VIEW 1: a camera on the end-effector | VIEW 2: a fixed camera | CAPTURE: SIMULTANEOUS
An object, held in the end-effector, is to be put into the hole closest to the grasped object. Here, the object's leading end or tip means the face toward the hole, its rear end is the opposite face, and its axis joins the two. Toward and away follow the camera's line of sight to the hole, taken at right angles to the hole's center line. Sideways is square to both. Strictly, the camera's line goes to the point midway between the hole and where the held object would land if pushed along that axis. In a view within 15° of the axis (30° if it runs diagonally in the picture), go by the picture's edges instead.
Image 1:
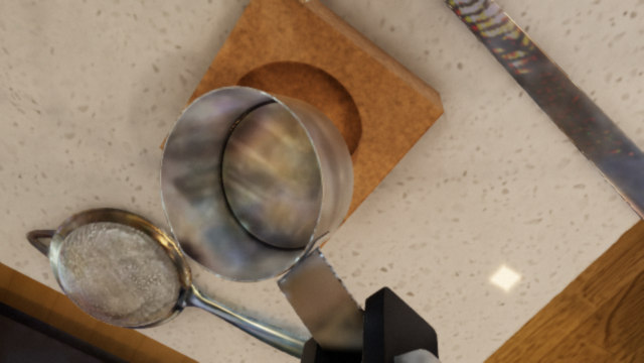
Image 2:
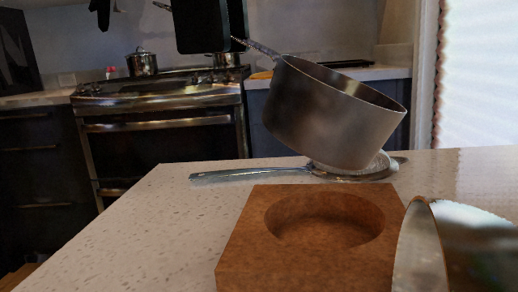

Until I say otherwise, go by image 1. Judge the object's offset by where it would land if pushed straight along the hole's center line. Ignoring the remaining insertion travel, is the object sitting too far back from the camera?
No.

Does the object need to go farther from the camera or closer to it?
Farther from the camera, by 2.4 mm.

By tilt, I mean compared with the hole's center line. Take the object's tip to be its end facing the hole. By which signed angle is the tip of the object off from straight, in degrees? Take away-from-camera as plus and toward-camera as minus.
+11°

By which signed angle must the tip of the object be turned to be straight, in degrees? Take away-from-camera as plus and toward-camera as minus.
-11°

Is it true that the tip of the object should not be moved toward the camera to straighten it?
No

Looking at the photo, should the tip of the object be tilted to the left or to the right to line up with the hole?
To the left.

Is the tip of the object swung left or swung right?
It's swung right.

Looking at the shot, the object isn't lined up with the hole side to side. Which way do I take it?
Left

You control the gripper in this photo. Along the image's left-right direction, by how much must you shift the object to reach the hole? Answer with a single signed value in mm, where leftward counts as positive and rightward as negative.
+3.1 mm
